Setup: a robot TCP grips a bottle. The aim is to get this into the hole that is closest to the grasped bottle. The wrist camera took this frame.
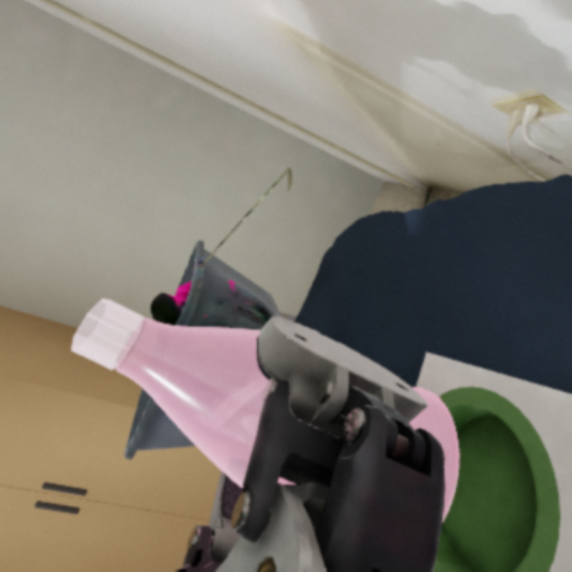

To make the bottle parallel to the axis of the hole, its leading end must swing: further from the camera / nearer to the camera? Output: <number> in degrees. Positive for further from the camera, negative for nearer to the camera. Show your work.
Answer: If it were straight, the bottle would be seen about 50° from end-on
It's seen about 58° from end-on
Its rear end leans 58 - 50 = 8° further from the camera, so its leading end points nearer to the camera
=> 8
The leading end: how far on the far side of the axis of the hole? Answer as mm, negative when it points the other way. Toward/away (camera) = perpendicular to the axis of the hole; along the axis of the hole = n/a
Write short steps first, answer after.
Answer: Leading end at (412, 468), hole at (463, 484)
Gap along the axis ≈ 25.3 mm
Pushed straight in, it lands at (455, 480)
Its miss has a component of 8.7 px further from the camera
Scale that way ≈ 1.73 px/mm
Offset = 8.7 / 1.73 = 5.0 mm
=> 5.0
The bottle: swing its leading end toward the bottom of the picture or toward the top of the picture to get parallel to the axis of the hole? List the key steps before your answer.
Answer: Leading end at (412, 468)
50 mm back along its center line: (313, 424)
If it were straight, that would be at (315, 441)
The difference has a component of 15.7 px toward the top of the picture
At about 2.55 px/mm, that's 15.7 / 2.55 = 6.2 mm
Its rear end leans asin(6.2 / 50) = 7° that way, so its leading end points toward the bottom of the picture
=> up
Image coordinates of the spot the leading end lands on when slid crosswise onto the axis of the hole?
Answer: (419, 472)
